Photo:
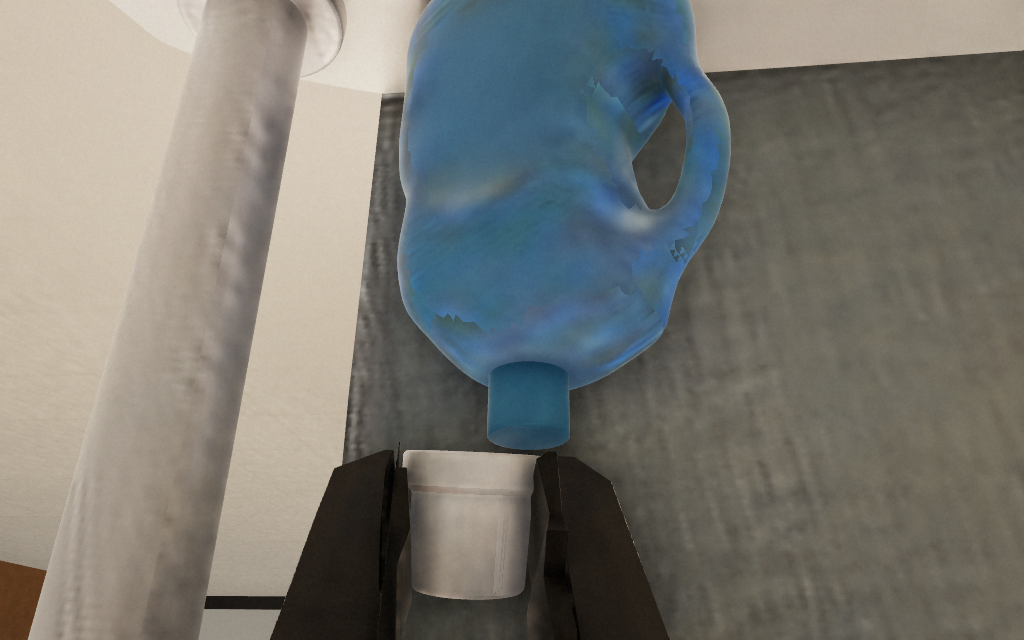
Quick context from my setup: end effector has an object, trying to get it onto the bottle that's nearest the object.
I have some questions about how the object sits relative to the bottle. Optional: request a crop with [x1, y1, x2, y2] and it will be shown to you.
[350, 280, 710, 640]
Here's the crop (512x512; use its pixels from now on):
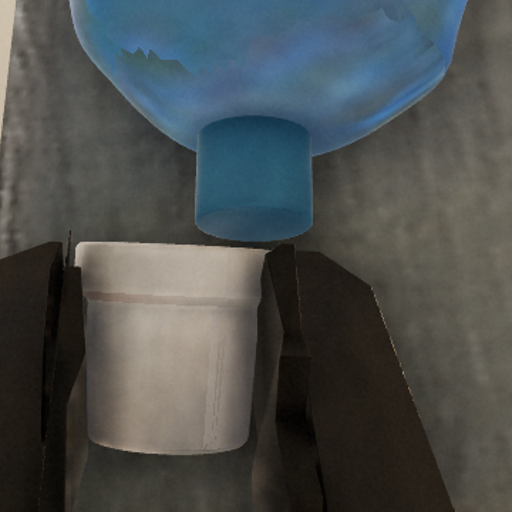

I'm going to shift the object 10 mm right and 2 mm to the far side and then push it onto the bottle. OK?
Not yet. Swing the object's back end 15° to the near side, pivoting on its leading end. Then make that move, and guide it straight on.
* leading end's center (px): (177, 246)
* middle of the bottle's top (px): (253, 225)
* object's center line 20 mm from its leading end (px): (168, 411)
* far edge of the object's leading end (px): (181, 248)
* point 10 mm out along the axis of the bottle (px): (253, 301)
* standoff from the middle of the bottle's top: 4 mm
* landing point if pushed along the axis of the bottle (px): (178, 218)
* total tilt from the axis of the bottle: 15°
